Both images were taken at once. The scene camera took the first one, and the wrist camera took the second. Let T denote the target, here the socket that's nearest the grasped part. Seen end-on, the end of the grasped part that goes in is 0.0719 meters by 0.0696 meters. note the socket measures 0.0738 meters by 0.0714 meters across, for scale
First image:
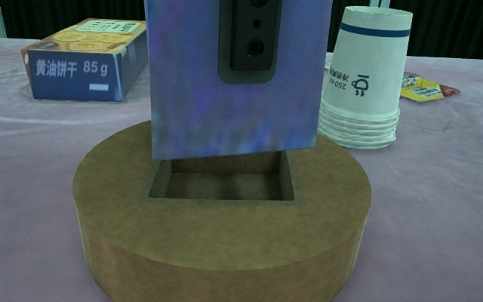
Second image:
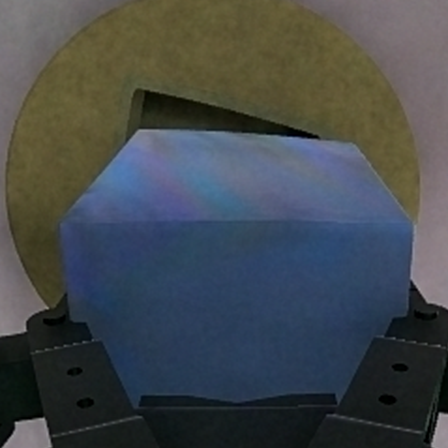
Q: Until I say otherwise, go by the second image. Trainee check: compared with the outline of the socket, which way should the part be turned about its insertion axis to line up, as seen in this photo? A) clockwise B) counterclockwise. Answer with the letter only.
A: A
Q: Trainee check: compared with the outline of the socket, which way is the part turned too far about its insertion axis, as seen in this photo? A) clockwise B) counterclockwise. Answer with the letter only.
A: B
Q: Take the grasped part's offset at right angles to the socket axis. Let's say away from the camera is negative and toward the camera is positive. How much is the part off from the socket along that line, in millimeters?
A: -2.0 mm
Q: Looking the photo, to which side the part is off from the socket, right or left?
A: Right
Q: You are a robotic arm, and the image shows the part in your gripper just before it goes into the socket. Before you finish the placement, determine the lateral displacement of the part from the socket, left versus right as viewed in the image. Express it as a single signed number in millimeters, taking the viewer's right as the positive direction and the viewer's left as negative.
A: +14.2 mm
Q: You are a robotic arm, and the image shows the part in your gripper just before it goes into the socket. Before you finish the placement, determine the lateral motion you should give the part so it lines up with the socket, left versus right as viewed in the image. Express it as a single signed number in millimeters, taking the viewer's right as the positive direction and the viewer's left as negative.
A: -14.2 mm
